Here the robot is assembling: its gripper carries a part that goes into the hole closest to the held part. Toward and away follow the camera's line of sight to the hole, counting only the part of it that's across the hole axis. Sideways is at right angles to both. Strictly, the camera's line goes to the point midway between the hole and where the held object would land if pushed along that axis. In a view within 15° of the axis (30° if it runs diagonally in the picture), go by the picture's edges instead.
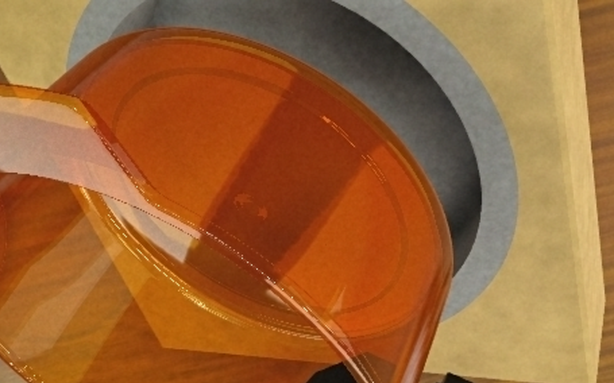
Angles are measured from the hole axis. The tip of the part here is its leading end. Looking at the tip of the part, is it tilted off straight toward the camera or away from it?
Toward
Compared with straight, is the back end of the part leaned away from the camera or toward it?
Away from the camera
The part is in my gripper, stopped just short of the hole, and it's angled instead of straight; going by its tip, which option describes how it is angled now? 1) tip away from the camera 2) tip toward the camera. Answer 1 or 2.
2
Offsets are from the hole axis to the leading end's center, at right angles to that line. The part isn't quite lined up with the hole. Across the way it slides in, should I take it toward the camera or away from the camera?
away
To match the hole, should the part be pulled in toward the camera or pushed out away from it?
Pushed out
